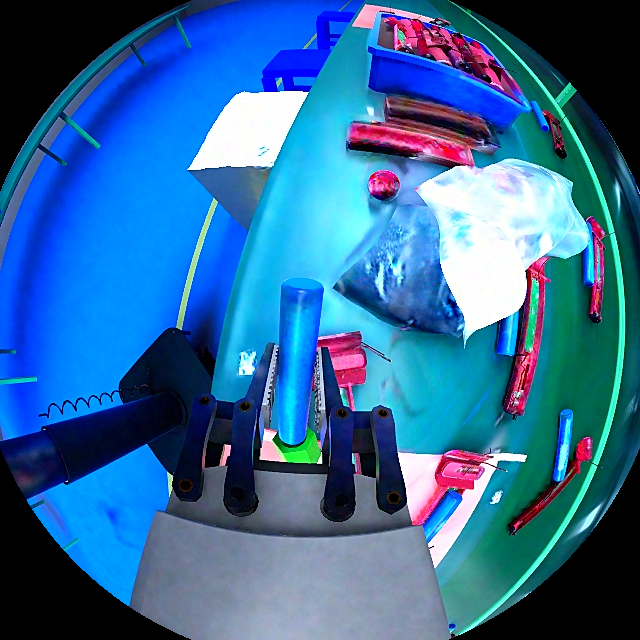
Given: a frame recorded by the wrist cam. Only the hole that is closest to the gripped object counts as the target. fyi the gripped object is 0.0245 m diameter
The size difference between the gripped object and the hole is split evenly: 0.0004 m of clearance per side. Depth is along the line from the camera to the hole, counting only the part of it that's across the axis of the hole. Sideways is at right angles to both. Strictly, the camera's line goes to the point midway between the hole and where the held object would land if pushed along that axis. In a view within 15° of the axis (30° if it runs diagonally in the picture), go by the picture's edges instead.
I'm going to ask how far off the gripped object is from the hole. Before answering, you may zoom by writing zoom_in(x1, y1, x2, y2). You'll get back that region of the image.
zoom_in(220, 360, 340, 480)
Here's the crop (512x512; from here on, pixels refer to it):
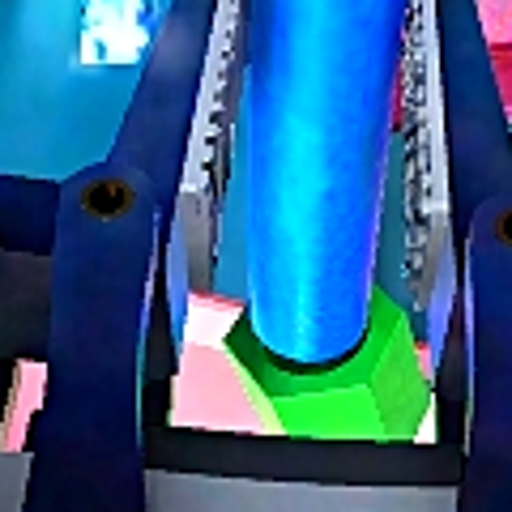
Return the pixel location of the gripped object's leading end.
(308,319)
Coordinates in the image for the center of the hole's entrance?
(312,327)
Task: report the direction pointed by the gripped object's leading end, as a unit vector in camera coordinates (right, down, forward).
[-0.11, 0.88, 0.46]
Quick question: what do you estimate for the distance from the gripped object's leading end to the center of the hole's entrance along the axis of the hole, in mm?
4 mm
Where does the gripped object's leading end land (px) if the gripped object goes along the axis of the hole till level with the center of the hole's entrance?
(311,328)
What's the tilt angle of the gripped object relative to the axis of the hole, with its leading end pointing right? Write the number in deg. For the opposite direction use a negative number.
-13
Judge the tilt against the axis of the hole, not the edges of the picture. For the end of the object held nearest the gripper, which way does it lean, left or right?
right
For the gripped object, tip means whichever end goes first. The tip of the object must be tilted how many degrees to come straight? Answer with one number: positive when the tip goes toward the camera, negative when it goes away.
+6°
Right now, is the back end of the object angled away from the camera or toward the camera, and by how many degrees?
Toward the camera, 6 degrees
